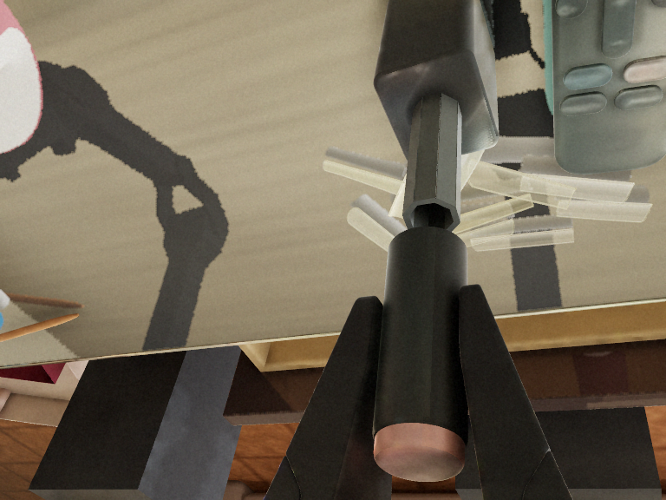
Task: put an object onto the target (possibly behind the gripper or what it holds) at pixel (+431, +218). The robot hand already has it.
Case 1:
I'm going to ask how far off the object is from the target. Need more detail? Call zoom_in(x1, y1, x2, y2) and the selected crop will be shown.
zoom_in(260, 170, 550, 460)
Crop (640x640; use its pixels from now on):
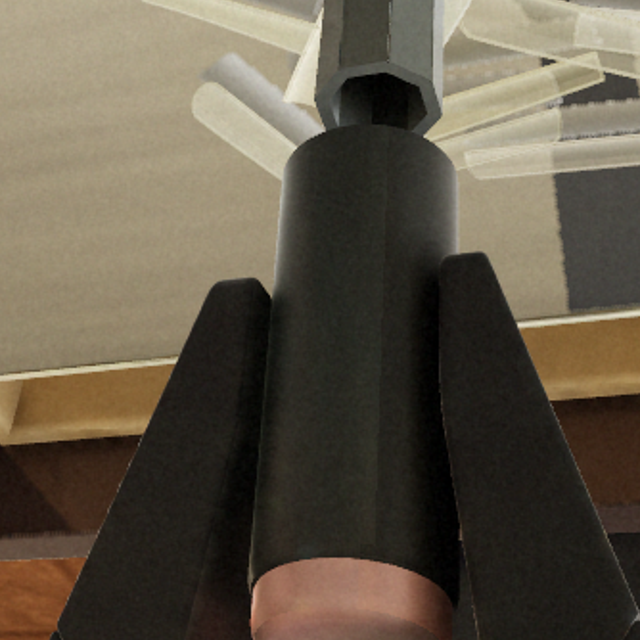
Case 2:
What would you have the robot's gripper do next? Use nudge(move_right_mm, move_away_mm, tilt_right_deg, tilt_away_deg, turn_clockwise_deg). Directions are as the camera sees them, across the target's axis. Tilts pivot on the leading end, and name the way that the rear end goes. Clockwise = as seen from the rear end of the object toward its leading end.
nudge(0.4, -2.2, -1, -1, 0)
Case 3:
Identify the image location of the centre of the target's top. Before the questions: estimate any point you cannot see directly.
(377, 107)
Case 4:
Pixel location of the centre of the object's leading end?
(369, 184)
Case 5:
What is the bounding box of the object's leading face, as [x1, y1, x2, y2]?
[282, 124, 457, 238]
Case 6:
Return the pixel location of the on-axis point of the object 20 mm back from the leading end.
(362, 353)
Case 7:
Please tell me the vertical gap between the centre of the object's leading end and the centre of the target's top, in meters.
0.0084 m
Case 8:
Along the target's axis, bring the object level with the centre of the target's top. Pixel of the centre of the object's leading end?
(373, 122)
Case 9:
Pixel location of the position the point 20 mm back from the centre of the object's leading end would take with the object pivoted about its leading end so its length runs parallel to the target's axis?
(359, 352)
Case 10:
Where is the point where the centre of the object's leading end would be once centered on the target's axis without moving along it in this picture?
(374, 169)
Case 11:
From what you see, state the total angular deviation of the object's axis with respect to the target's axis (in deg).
1°
